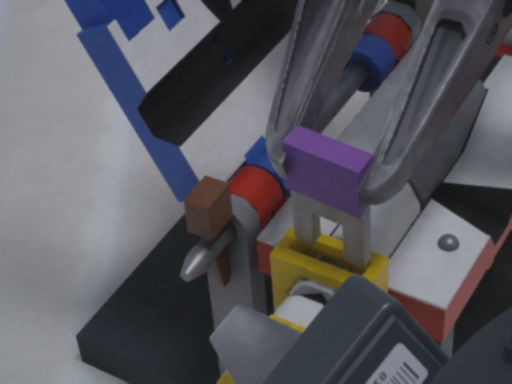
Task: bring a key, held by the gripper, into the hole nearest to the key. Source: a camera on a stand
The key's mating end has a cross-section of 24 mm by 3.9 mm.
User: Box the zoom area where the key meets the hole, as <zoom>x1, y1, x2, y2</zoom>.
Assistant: <zoom>240, 90, 460, 310</zoom>
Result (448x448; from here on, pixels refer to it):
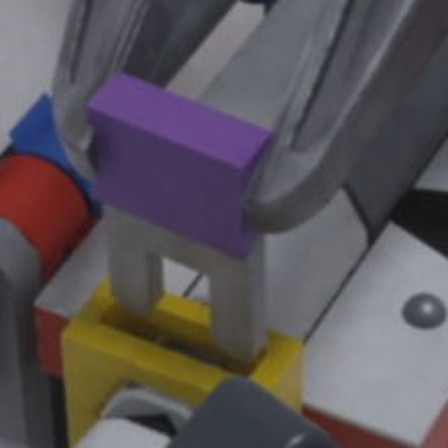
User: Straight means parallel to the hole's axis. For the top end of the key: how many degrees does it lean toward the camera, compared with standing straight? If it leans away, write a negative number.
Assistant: +4°
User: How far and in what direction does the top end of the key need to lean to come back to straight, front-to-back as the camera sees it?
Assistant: 4° away from the camera
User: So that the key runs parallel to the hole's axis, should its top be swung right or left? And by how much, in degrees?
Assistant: right, 1°
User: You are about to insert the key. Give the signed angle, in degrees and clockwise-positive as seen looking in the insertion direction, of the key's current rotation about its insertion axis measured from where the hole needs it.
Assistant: +3°
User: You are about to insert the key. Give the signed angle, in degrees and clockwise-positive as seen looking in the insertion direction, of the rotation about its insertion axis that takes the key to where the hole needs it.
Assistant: -3°
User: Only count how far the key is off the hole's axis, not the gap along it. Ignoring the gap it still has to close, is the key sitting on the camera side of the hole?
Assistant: Yes
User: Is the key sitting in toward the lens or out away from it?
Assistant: in
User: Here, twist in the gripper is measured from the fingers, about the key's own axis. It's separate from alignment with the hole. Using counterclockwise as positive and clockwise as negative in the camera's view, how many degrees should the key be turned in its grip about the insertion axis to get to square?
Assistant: +6°
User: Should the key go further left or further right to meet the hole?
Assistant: left
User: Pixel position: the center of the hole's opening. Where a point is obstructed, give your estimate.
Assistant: (182, 335)
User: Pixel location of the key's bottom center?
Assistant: (187, 331)
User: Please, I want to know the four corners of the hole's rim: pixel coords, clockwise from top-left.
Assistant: (118, 294), (268, 349), (248, 378), (96, 321)
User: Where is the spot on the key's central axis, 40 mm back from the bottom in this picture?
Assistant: (178, 131)
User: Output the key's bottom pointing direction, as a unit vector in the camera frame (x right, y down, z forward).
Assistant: [0.08, 0.69, 0.72]
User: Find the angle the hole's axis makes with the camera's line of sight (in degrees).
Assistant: 44°
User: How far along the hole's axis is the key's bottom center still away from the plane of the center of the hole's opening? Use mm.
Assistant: 3.4 mm
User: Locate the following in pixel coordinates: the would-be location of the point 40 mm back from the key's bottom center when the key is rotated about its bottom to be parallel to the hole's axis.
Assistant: (183, 118)
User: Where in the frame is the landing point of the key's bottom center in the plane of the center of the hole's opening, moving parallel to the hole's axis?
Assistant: (188, 347)
